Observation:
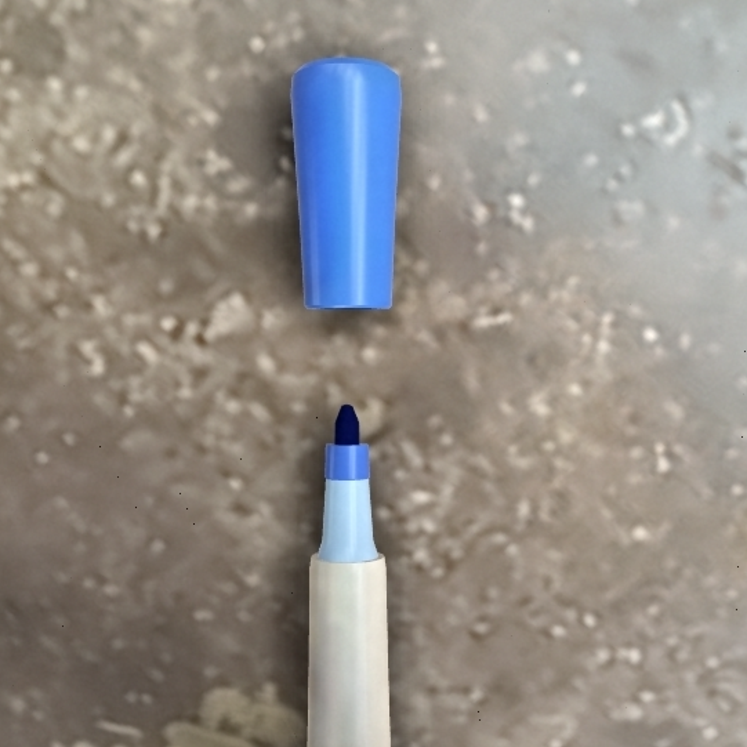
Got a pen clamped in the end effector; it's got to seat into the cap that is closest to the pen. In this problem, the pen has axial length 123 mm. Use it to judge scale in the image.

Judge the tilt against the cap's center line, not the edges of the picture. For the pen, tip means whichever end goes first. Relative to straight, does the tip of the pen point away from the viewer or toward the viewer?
away
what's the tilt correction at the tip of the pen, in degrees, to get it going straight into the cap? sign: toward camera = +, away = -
+5°
